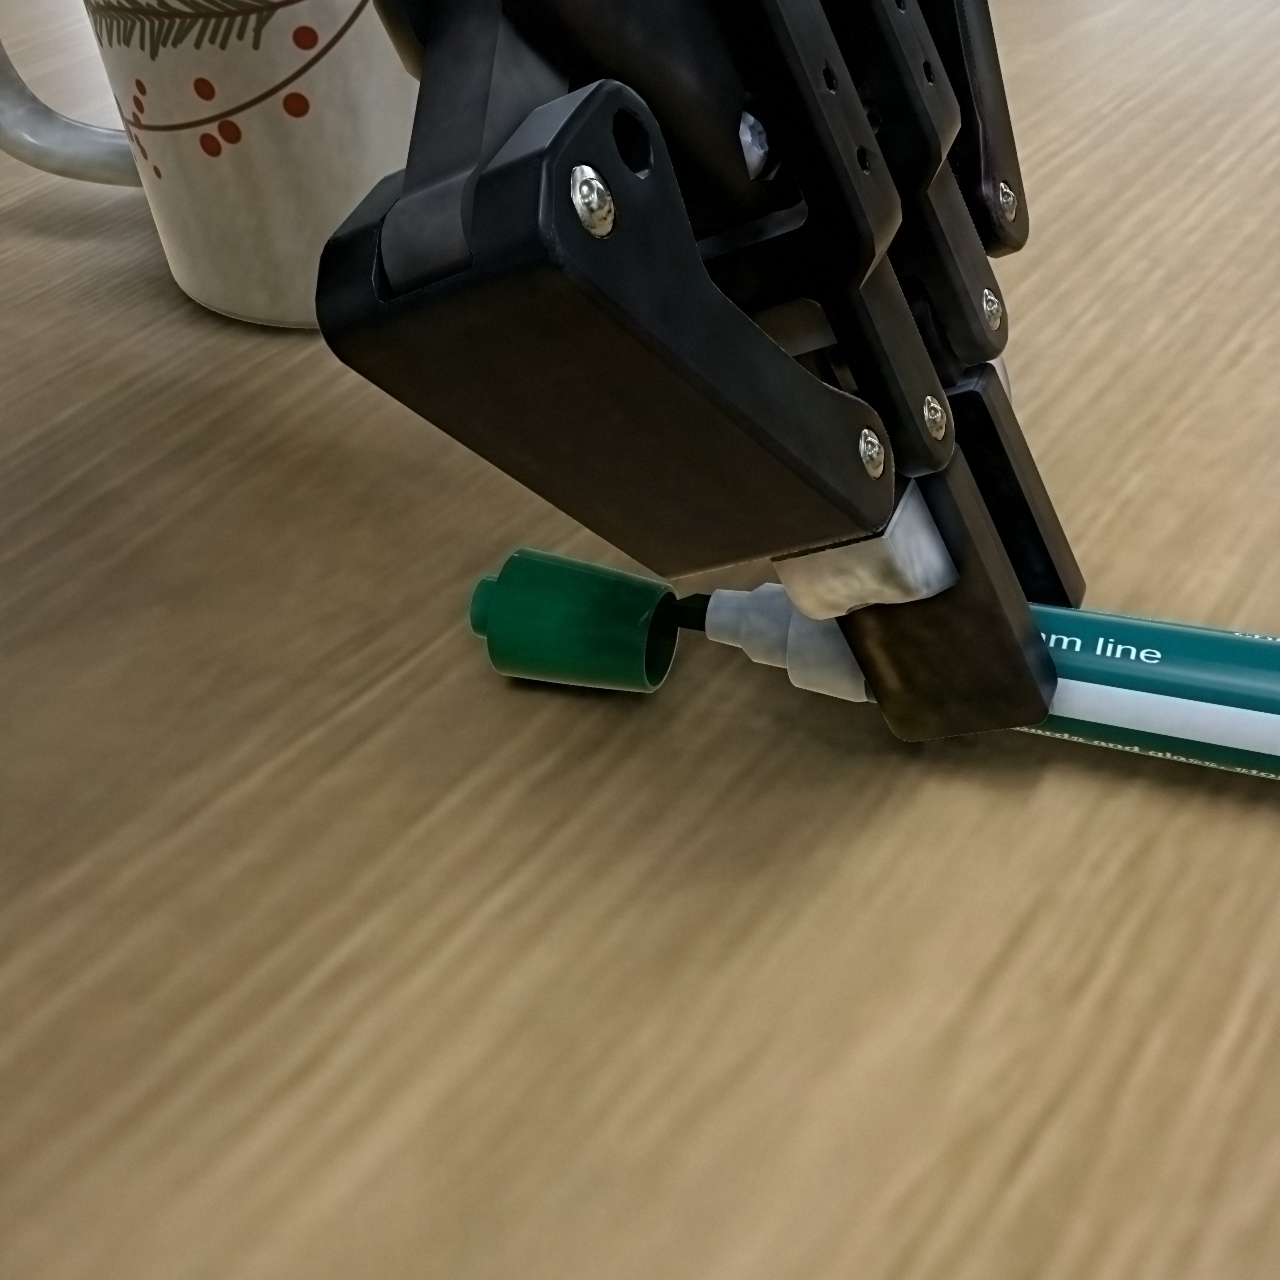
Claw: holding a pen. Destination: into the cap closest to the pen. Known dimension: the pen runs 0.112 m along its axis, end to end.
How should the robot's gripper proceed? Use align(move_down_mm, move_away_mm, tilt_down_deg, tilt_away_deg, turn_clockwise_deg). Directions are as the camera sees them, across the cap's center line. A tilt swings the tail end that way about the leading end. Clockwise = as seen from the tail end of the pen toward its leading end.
align(4.3, -1.6, 1, 1, 0)
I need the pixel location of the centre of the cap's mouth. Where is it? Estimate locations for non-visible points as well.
[662, 639]
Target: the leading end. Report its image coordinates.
[671, 610]
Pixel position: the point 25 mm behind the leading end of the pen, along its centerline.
[842, 639]
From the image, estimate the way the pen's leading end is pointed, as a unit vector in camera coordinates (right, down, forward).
[-0.93, -0.16, 0.33]
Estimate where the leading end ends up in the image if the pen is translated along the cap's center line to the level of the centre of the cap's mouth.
[670, 610]
